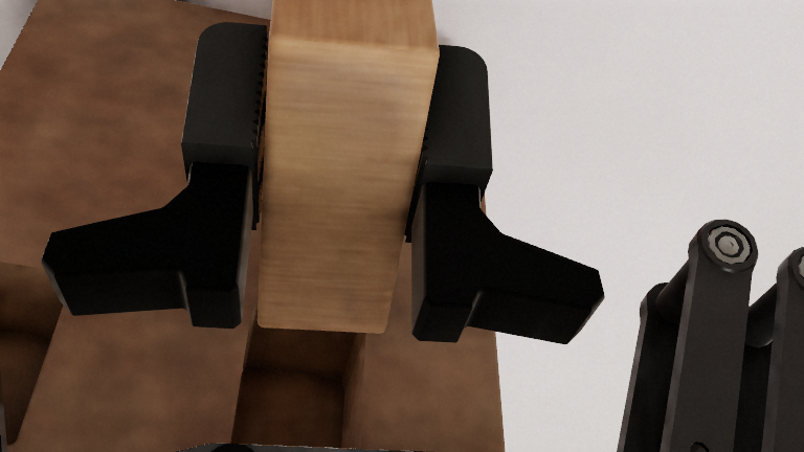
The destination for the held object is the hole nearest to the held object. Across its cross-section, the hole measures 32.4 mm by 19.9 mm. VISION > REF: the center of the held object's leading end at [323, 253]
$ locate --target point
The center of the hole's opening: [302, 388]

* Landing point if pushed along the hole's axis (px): [295, 361]
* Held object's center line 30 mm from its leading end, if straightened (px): [365, 90]
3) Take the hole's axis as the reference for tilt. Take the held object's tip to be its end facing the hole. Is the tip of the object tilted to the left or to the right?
The tip is tilted to the right.
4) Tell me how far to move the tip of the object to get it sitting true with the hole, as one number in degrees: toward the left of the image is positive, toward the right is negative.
5.8°
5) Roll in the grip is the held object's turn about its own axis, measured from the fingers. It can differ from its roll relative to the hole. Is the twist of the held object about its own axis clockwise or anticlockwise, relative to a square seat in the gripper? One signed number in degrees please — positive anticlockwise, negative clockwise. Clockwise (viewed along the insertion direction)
0.9
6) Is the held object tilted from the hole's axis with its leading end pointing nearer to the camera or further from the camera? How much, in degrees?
Nearer, 1.3 degrees
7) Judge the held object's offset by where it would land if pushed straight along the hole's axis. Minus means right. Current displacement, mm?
2.3 mm
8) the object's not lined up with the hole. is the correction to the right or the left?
to the right
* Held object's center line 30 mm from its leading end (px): [342, 81]
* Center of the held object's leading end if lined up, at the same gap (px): [332, 281]
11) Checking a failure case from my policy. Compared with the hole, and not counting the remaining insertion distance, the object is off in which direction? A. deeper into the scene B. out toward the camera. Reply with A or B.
A
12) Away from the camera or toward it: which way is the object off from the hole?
away
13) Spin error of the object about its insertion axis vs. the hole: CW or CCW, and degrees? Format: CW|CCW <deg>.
CCW 2.9
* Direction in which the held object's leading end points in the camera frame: [-0.14, 0.71, 0.69]
